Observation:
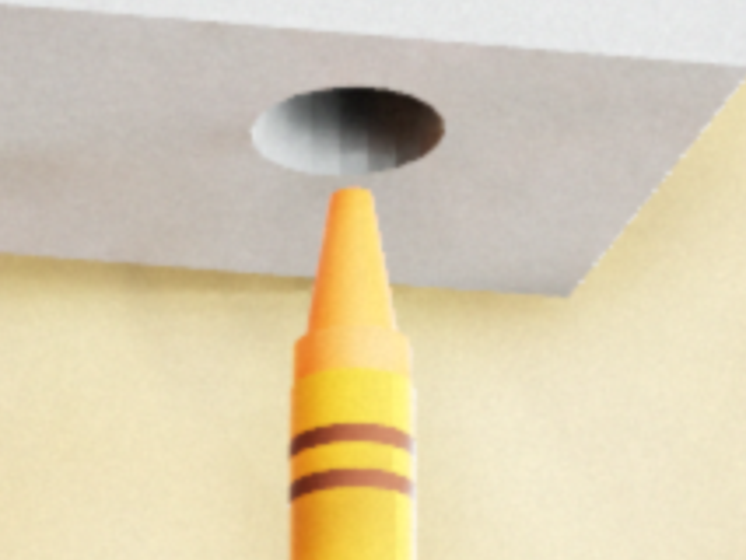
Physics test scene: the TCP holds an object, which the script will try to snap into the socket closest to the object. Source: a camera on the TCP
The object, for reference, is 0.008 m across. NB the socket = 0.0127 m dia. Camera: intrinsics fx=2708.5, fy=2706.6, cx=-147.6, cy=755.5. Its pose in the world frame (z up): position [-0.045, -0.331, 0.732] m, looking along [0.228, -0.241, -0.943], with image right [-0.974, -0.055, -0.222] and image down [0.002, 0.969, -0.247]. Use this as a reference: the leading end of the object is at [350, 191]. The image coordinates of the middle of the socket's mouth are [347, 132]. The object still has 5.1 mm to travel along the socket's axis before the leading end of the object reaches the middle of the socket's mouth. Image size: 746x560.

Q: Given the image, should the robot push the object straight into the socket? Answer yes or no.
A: Yes. It's lined up and straight, so guide it straight in.

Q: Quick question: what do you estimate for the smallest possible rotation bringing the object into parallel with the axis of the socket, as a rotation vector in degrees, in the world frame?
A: [1, 0, -1]

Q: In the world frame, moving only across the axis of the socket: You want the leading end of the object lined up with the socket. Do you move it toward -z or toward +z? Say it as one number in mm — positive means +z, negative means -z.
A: -2

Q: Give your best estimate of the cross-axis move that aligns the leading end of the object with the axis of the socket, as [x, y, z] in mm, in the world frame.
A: [0.3, 0.0, -1.5]
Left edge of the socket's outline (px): [250, 135]
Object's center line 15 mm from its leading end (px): [351, 405]
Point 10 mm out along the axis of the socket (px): [345, 270]
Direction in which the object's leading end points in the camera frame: [0.04, -0.97, 0.23]
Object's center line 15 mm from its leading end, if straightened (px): [348, 404]
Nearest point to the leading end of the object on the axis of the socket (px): [346, 202]
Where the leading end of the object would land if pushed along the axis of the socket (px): [351, 121]
